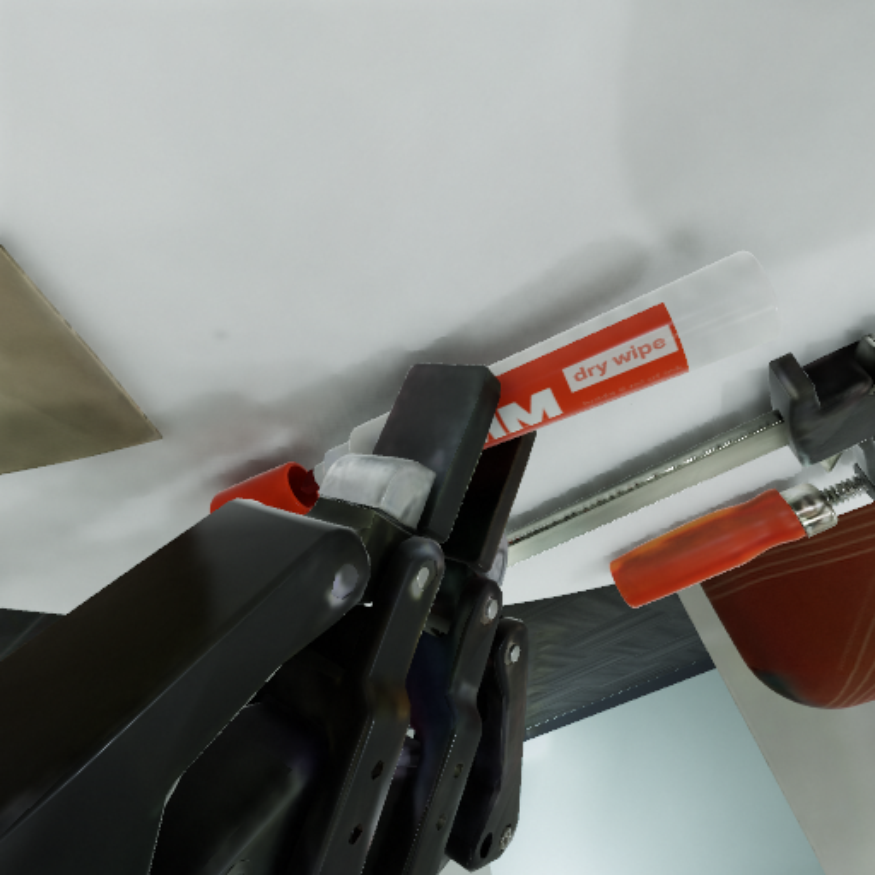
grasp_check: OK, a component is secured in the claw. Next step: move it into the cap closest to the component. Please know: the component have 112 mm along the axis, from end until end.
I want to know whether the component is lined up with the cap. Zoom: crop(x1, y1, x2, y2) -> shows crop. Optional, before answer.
crop(240, 390, 420, 570)
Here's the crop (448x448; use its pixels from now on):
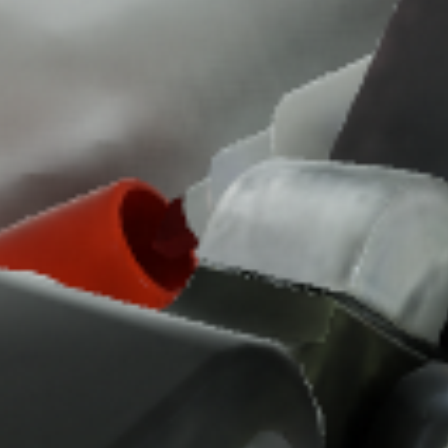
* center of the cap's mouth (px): (157, 239)
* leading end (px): (161, 241)
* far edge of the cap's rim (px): (182, 226)
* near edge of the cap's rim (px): (130, 253)
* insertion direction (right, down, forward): [-0.86, 0.44, 0.25]
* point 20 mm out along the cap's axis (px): (313, 158)
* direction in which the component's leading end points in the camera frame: [-0.87, 0.36, 0.34]

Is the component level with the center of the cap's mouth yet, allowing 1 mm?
yes
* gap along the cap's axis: 0.4 mm
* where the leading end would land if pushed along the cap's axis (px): (158, 242)

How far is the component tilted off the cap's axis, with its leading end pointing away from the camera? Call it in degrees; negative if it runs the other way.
6

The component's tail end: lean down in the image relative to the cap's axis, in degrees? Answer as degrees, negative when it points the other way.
4

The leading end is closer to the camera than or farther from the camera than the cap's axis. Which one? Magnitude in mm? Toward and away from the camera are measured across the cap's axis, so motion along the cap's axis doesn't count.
closer, 0.1 mm

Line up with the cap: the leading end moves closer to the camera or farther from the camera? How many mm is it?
farther, 0.1 mm
